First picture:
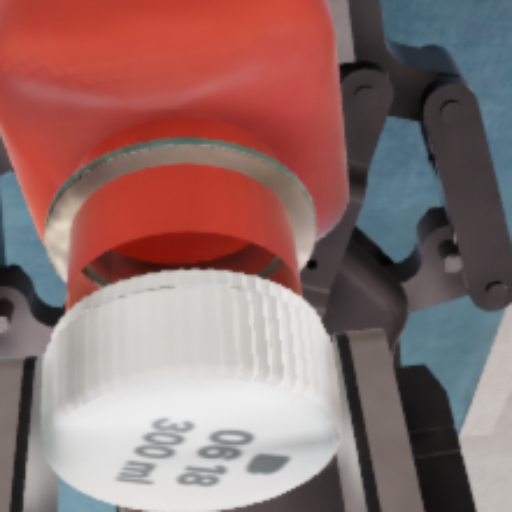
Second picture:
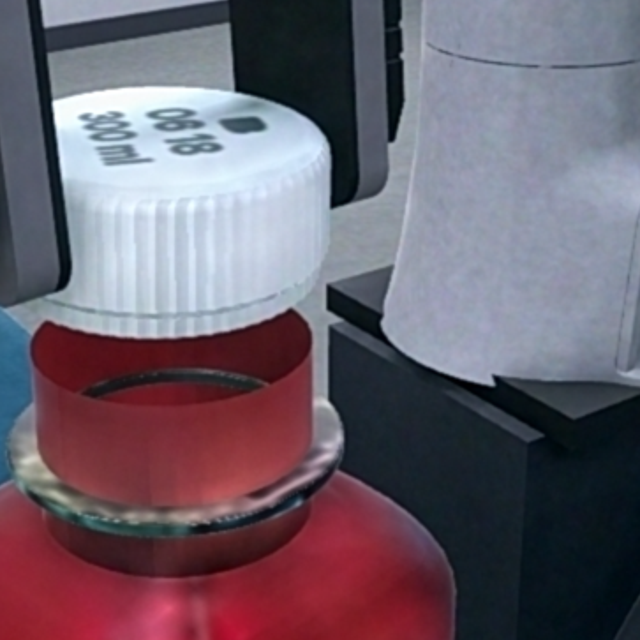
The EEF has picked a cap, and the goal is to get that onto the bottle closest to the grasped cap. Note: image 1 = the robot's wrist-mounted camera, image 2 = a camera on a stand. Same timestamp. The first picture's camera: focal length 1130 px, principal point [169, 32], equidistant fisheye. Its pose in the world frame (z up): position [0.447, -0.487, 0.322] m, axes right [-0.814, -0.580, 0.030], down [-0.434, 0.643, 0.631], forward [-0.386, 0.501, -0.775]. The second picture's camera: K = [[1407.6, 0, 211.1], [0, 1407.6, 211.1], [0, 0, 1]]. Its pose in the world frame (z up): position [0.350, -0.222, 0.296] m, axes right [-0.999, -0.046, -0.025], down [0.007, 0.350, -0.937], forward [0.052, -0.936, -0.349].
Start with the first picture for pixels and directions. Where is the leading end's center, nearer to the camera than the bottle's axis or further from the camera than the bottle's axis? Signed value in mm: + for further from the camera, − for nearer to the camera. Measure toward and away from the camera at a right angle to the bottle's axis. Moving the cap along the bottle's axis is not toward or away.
-2
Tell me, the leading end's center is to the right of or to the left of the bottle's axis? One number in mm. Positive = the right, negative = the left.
0
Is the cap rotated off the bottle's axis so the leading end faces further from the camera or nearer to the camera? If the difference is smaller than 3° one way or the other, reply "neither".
neither
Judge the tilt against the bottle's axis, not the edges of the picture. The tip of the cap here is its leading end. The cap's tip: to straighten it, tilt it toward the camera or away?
Away, by 2°.
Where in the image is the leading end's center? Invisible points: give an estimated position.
[187, 348]
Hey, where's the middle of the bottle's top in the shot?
[181, 241]
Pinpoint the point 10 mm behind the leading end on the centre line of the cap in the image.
[191, 409]
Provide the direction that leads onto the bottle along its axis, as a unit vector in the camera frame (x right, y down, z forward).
[-0.03, -0.63, 0.78]
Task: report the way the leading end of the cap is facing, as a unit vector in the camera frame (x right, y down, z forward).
[-0.04, -0.66, 0.75]
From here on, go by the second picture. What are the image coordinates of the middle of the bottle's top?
[175, 430]
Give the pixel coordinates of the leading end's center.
[160, 267]
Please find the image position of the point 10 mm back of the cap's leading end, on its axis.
[159, 191]
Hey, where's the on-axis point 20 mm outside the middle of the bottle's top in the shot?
[169, 286]
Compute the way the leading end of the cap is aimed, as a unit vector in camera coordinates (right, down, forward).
[0.00, 0.93, 0.38]
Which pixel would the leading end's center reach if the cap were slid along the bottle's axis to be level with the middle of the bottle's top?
[167, 424]
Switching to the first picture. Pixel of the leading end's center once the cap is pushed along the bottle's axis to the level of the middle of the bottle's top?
[181, 233]
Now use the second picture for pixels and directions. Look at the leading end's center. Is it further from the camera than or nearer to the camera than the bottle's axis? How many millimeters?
further, 2 mm
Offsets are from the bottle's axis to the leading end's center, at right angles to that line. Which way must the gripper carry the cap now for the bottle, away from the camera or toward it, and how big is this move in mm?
Toward the camera, 2 mm.
